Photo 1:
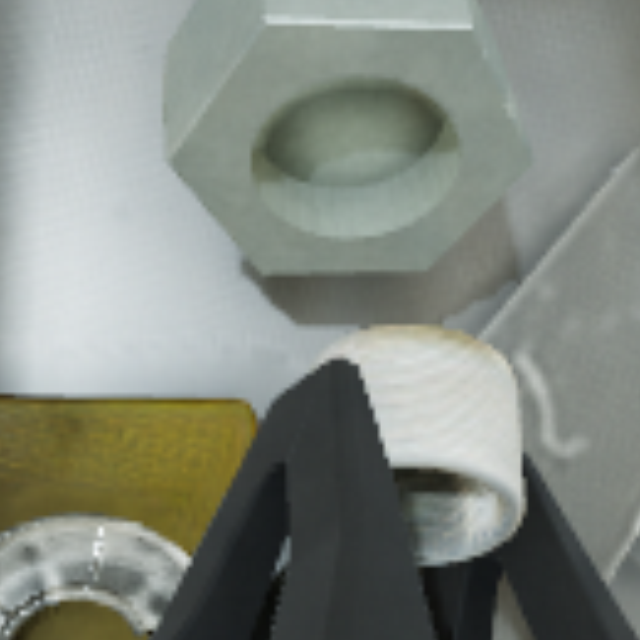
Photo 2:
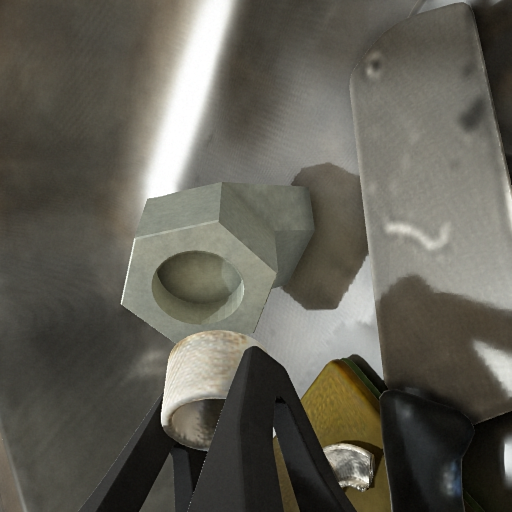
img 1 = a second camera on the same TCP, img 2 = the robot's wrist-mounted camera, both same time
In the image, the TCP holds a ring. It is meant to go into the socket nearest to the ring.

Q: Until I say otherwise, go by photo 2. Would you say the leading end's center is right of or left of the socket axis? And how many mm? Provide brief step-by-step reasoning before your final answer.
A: Leading end at (219, 361), socket at (197, 289)
Gap along the axis ≈ 37.5 mm
Pushed straight in, it lands at (223, 285)
Its miss has a component of 25.3 px right
Scale that way ≈ 2.87 px/mm
Offset = 25.3 / 2.87 = 8.8 mm
Answer: Right, 8.8 mm
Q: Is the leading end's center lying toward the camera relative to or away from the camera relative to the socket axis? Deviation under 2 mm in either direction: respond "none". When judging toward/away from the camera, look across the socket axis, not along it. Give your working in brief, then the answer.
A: Photo 2: leading end at (219, 361), socket at (197, 289)
Photo 1: leading end at (410, 388), socket at (357, 163)
Let g be the gap along the axis, d the offset away from photo 2's camera, and s the offset to the right in photo 2
s ≈ 8.8 mm
In photo 2 it looks 20.2 mm out along the axis: 0.6 g + 0.8 d - 0.03 s = 20.2
In photo 1 it looks 2.5 mm across the axis (right is positive): -1.0 d - 0.02 s = 2.5
Solving: g = 37.7 mm, d = -2.7 mm
Answer: Toward
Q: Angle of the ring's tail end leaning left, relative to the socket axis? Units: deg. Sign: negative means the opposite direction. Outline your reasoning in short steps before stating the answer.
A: Leading end at (219, 361)
10 mm back along its center line: (218, 391)
If it were straight, that would be at (218, 388)
The difference has a component of 0.5 px right
At about 3.64 px/mm, that's 0.5 / 3.64 = 0.1 mm
Its tail end leans asin(0.1 / 10) = 1° that way, so its leading end points left
Answer: -1
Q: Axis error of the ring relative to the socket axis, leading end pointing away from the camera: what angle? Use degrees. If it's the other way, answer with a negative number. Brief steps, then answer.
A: Leading end at (219, 361)
10 mm back along its center line: (218, 391)
If it were straight, that would be at (218, 388)
The difference has a component of 3.9 px away from the camera
At about 2.55 px/mm, that's 3.9 / 2.55 = 1.5 mm
Its tail end leans asin(1.5 / 10) = 9° that way, so its leading end points toward the camera
Answer: -9
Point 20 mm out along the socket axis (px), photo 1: (371, 256)
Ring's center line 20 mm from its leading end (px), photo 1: (408, 516)
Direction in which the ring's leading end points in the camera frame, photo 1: [0.00, -0.79, 0.61]
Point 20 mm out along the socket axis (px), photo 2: (193, 326)
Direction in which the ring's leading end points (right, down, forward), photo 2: [-0.02, -0.67, 0.74]
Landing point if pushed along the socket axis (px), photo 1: (378, 202)
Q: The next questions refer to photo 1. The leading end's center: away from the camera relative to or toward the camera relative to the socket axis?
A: Away
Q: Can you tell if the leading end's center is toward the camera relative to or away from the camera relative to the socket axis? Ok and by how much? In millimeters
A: Away, 8.9 mm
